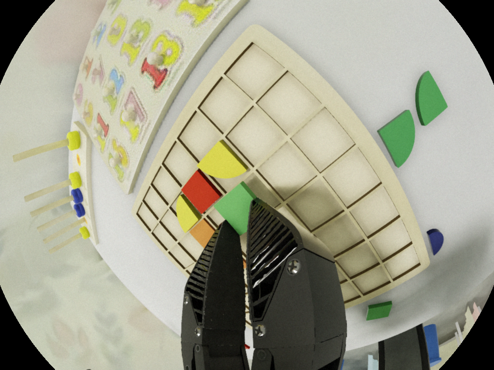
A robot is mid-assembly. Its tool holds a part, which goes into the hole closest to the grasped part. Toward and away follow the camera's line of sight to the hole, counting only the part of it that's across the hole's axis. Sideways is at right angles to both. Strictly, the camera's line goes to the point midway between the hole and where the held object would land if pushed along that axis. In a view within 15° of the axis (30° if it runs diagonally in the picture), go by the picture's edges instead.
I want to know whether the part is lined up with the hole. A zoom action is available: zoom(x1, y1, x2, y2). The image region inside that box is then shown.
zoom(200, 160, 300, 260)
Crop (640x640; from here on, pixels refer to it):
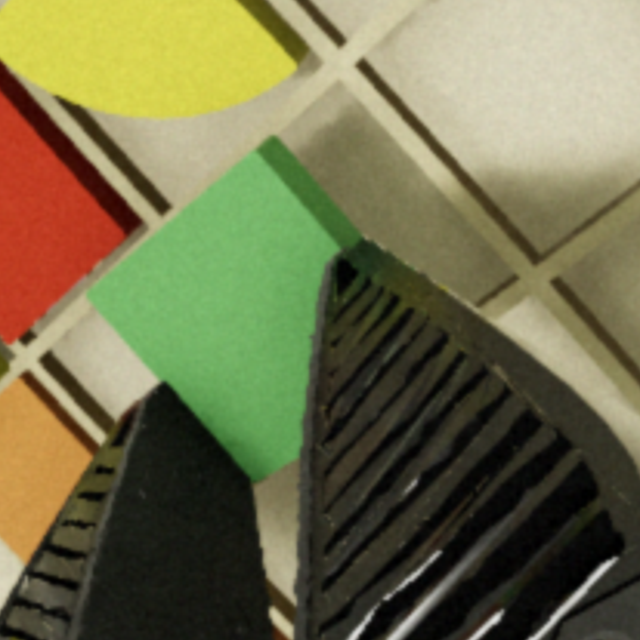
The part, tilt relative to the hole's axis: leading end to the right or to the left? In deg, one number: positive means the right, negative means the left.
0
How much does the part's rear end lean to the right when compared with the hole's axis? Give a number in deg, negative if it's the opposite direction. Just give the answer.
0
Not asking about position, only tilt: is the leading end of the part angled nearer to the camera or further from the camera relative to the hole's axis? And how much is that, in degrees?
Further, 1 degree
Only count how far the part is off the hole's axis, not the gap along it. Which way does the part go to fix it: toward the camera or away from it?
Toward the camera, 2.4 mm.
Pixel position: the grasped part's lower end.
(271, 308)
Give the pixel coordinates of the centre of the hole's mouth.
(339, 254)
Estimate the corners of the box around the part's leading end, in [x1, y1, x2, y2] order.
[106, 131, 454, 460]
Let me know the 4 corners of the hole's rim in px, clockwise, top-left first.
(172, 230), (339, 76), (522, 279), (338, 410)
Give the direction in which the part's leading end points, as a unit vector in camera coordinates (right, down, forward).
[0.34, -0.33, 0.88]
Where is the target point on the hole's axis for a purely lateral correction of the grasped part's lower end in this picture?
(298, 304)
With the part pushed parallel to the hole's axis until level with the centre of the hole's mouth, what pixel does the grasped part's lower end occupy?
(313, 258)
